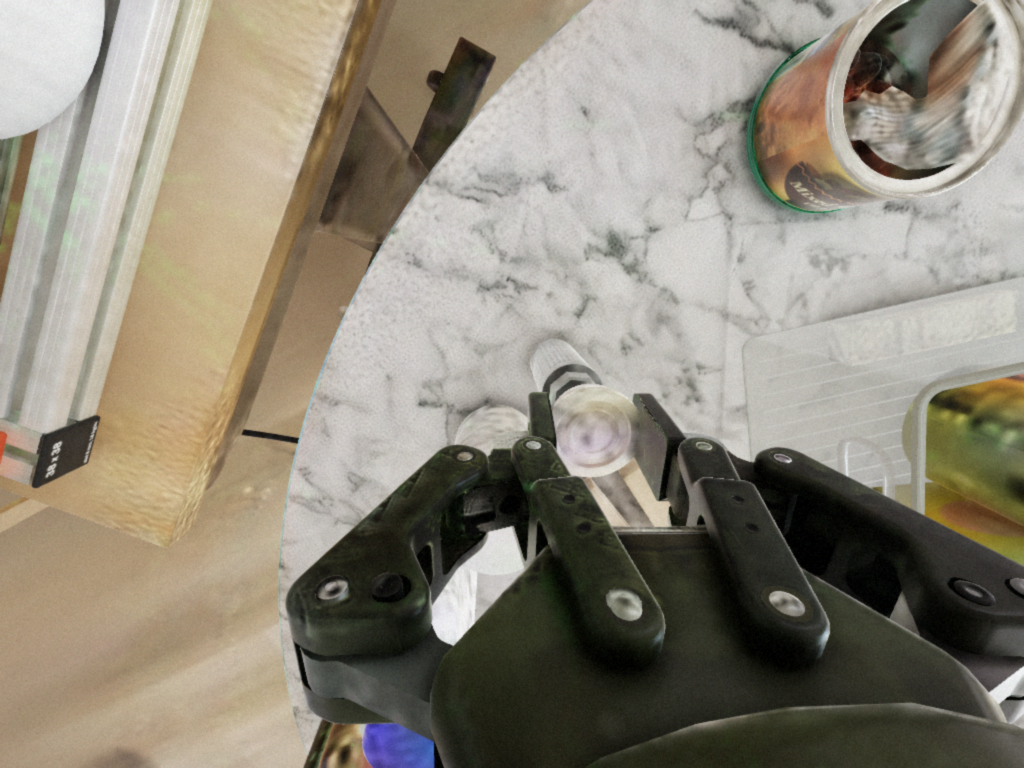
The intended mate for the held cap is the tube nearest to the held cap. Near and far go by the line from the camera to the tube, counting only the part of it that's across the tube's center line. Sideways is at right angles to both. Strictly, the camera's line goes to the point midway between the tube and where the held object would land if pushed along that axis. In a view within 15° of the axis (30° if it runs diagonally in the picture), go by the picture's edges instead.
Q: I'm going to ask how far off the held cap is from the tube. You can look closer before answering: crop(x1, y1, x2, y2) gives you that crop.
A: crop(510, 330, 650, 470)
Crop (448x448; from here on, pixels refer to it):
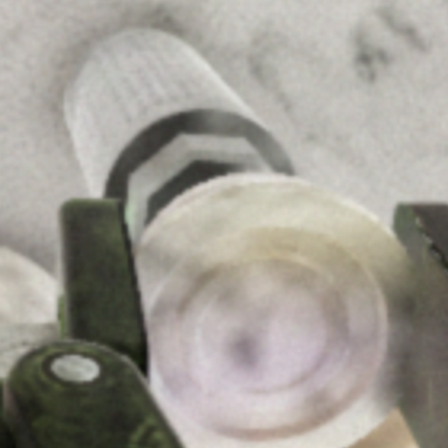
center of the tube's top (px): [215, 230]
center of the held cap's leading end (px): [249, 282]
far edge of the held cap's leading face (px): [305, 373]
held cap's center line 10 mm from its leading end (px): [261, 324]
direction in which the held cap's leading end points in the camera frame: [0.02, -0.39, 0.92]
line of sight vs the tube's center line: 20 degrees
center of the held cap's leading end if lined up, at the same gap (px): [254, 295]
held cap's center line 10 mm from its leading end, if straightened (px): [267, 312]
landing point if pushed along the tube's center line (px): [211, 219]
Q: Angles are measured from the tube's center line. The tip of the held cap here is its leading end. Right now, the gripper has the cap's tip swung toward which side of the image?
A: Right
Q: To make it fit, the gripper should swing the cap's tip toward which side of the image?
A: Left
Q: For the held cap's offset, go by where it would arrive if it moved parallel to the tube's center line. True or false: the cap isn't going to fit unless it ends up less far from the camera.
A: False
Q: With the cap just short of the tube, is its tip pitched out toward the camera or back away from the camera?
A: Out toward the camera
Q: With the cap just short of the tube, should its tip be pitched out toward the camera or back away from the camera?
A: Back away from the camera
